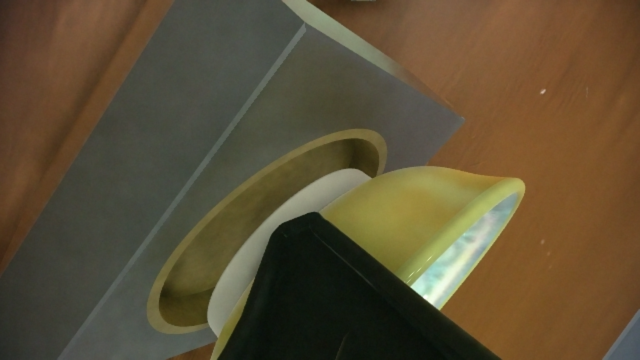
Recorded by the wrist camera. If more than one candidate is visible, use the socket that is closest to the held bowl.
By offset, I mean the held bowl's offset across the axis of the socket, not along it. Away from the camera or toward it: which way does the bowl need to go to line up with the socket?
away
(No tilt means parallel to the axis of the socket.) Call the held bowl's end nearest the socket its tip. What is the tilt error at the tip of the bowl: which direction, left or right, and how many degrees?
Left, 6°
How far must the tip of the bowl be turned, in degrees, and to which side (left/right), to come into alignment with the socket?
6 degrees, right
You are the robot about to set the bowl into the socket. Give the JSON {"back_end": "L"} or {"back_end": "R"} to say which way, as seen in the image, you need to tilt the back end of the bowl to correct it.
{"back_end": "L"}
